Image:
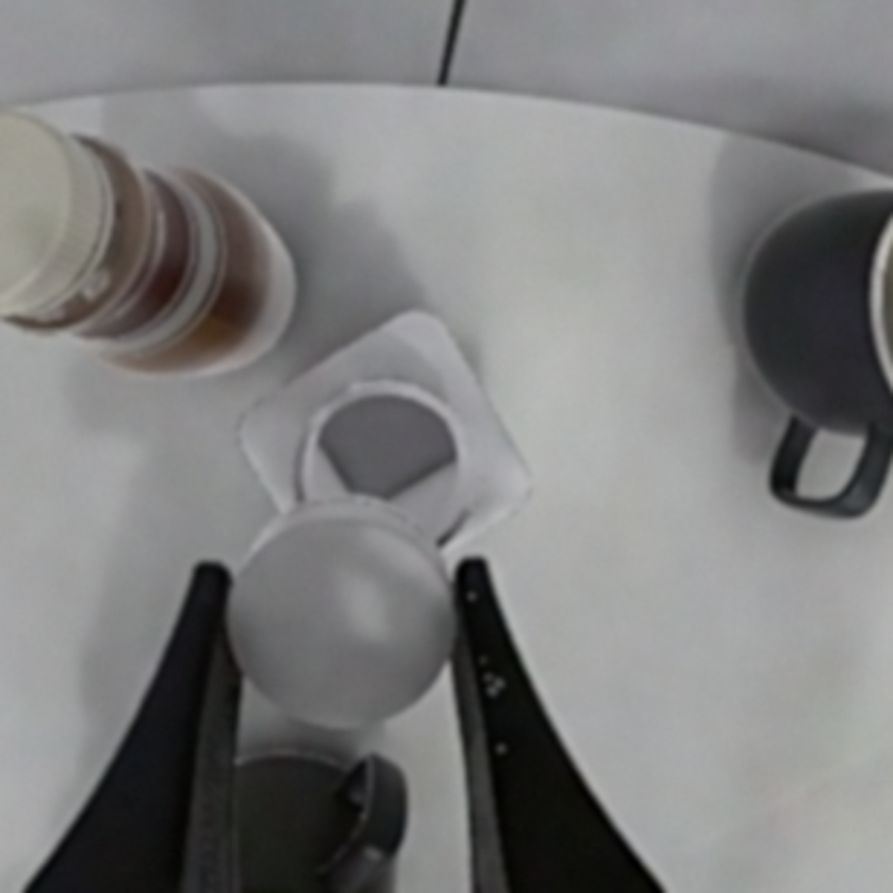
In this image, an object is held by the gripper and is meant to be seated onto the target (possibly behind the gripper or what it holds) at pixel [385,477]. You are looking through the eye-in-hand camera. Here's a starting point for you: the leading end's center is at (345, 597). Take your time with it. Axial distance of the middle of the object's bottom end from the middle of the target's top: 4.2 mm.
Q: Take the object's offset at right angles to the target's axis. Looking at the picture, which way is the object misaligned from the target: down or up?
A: Down

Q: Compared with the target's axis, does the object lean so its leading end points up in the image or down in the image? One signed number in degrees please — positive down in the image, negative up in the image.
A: -1

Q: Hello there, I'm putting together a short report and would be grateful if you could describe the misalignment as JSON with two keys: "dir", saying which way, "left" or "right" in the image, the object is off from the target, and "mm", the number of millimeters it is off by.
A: {"dir": "left", "mm": 8.1}

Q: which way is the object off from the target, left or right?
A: left

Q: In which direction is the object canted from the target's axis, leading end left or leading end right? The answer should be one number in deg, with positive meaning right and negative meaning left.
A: 0
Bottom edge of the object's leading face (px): (348, 690)
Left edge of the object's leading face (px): (241, 597)
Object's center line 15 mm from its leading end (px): (341, 626)
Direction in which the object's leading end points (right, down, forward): [-0.04, -0.27, 0.96]
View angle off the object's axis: 21°
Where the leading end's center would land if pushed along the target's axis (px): (346, 590)
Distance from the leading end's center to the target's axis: 24.4 mm
